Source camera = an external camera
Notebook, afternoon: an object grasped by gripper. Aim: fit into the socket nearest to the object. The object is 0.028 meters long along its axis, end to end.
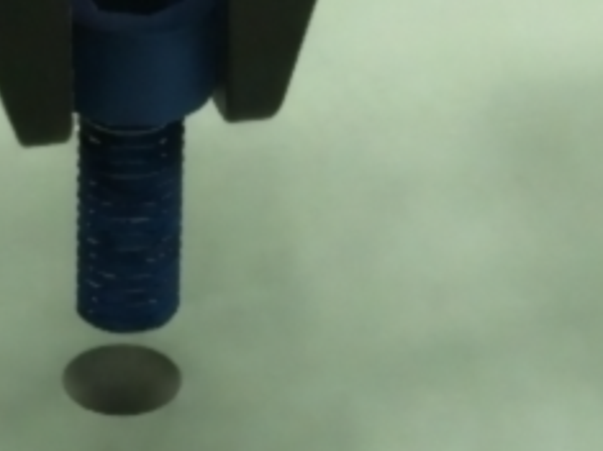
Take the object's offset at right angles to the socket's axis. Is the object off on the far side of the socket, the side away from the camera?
Yes
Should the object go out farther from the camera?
No
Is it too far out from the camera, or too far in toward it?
Too far out from the camera, 3 mm.
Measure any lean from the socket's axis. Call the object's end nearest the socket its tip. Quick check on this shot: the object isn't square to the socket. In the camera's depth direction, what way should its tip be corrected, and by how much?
Away from the camera, 2.1°
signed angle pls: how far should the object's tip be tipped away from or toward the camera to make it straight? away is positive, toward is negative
+2.1°
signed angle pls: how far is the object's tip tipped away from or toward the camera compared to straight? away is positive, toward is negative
-2.1°
